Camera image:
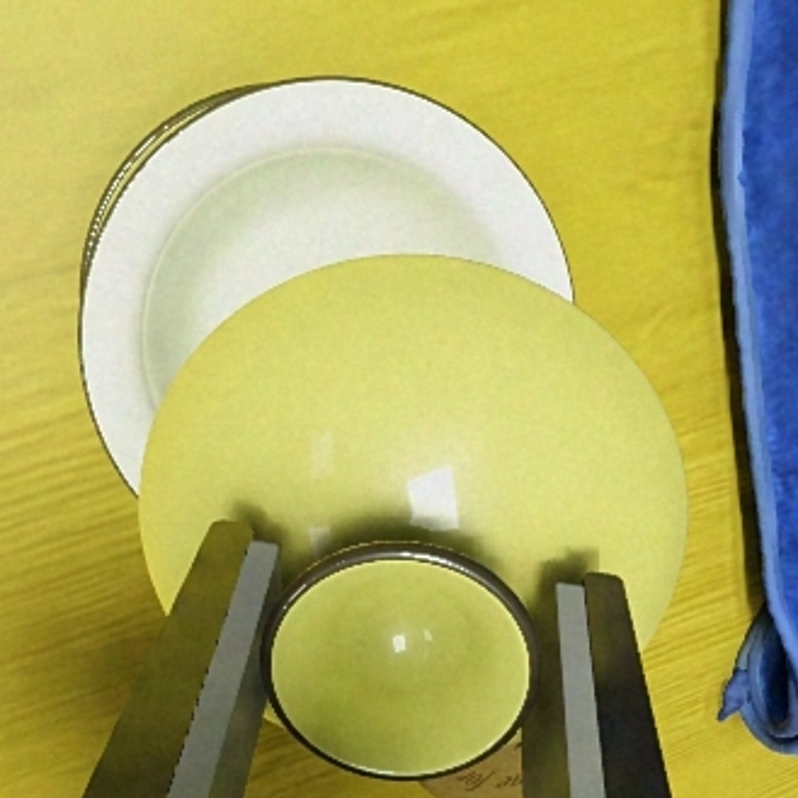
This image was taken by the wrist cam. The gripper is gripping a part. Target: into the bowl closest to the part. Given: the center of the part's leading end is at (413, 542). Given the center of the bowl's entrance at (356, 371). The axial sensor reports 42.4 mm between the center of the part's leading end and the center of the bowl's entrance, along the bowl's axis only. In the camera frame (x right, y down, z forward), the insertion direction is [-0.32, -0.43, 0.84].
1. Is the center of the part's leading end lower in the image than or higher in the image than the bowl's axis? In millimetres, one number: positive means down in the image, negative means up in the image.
13.9

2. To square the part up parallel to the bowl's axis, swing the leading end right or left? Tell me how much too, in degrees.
Left, 20°

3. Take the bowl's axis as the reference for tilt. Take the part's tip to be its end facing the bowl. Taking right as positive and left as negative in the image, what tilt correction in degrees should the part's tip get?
-20°

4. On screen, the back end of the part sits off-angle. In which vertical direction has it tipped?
Up

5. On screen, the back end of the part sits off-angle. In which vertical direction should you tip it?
Down

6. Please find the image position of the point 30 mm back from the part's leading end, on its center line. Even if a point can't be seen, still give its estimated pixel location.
(401, 664)

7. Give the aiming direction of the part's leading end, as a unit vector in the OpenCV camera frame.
[0.01, -0.41, 0.91]

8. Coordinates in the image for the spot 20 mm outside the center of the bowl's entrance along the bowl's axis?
(384, 401)

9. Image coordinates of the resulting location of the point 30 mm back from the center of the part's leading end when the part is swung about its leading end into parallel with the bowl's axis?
(498, 667)

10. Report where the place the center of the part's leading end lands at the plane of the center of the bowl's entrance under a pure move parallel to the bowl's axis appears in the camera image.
(347, 445)
